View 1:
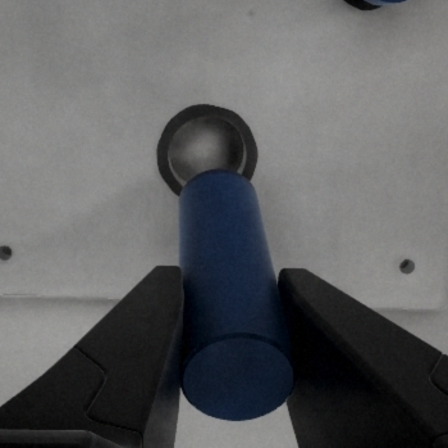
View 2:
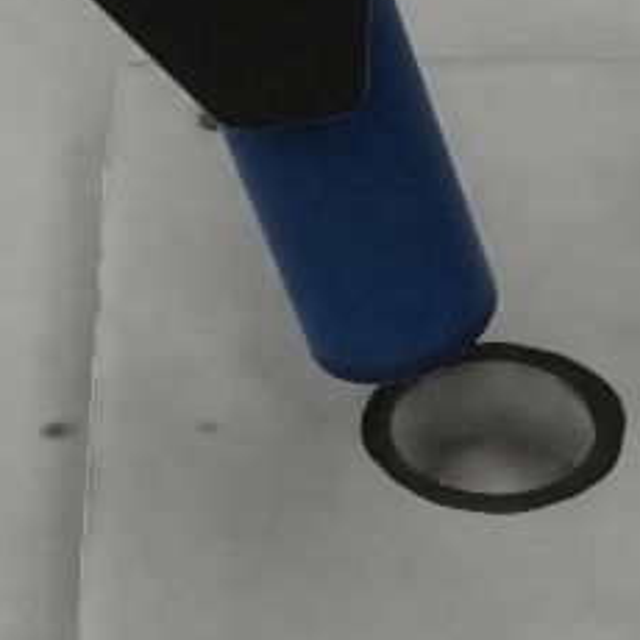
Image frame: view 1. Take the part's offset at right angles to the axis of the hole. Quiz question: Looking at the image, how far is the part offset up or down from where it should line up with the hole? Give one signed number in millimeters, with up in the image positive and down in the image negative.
-7.7 mm
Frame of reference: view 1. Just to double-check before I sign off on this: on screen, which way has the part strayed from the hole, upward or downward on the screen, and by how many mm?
Downward, 7.7 mm
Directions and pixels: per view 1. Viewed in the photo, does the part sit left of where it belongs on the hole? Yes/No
No
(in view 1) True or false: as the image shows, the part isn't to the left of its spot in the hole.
True
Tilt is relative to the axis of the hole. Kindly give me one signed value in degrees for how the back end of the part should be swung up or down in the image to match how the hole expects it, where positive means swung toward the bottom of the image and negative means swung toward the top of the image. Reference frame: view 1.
-17°
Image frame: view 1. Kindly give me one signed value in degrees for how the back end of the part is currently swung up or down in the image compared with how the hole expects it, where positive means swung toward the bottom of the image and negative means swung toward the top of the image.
+17°
